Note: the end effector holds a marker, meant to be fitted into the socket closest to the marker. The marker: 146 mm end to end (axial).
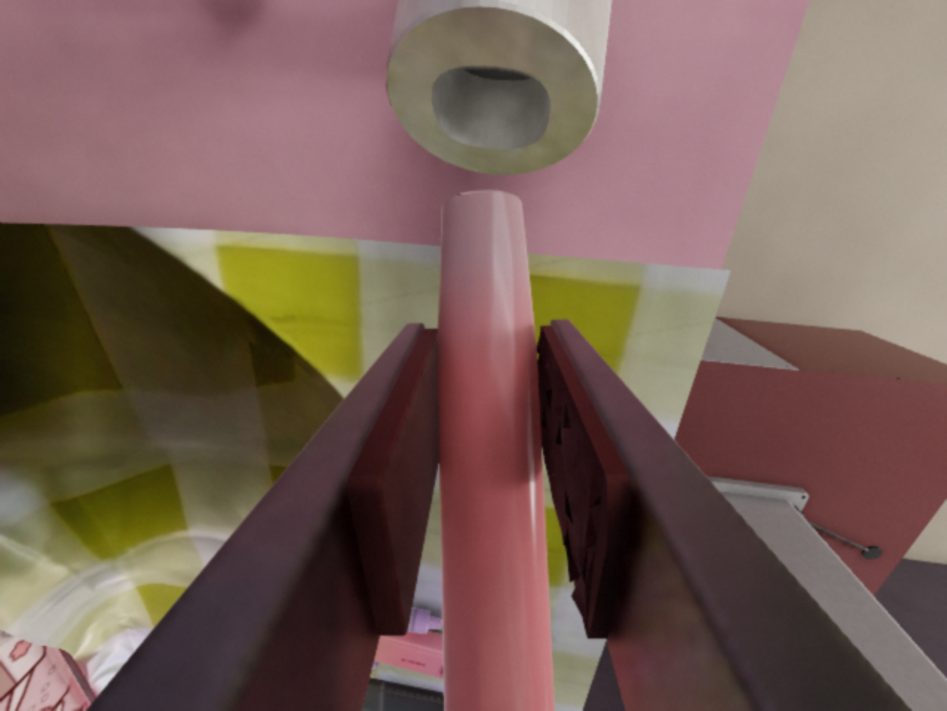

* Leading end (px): [481, 203]
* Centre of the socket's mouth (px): [490, 113]
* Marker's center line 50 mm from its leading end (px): [490, 456]
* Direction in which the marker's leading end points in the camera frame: [-0.03, -0.99, 0.11]
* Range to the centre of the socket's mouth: 8.5 cm
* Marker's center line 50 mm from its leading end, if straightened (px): [444, 454]
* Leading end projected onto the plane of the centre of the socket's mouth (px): [491, 135]
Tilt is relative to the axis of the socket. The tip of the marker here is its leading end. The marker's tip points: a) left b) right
a
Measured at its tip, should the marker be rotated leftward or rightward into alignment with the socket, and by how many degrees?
Rightward, 9.8°
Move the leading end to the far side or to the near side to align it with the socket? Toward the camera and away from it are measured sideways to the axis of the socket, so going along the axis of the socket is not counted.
Near side
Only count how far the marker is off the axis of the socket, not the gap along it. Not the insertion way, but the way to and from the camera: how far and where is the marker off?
5.9 mm too far from the camera
